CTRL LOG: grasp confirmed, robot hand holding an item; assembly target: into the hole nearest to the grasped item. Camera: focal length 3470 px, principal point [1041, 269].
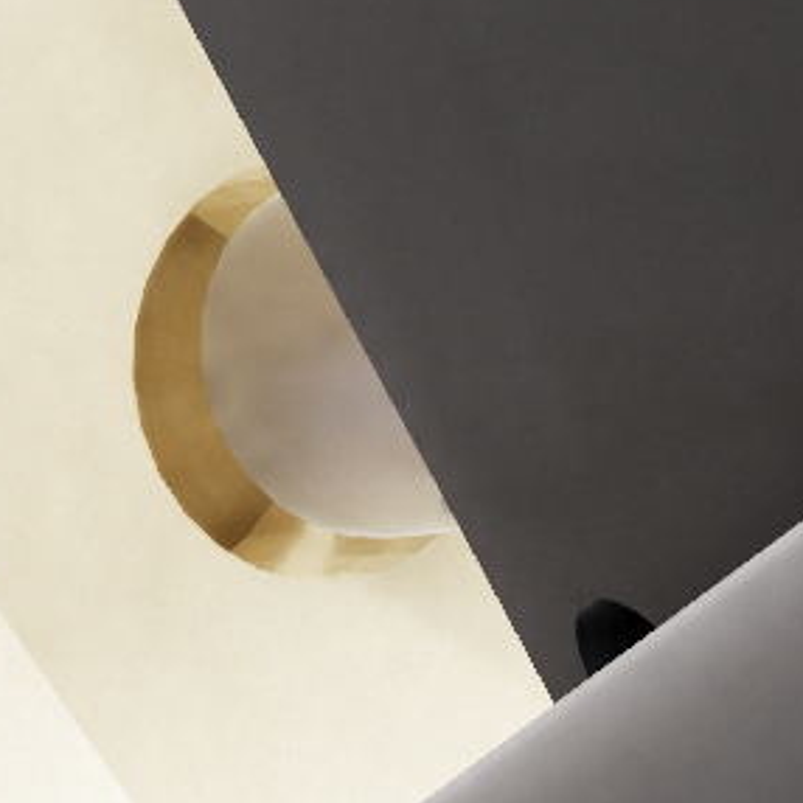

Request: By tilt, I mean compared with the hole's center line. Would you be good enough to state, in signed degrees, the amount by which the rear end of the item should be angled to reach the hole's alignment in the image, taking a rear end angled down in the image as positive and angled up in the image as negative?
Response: +3°

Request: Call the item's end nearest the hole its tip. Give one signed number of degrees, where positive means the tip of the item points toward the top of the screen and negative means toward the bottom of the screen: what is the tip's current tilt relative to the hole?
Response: -3

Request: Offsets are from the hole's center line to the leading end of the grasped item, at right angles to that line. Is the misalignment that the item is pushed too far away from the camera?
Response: Yes
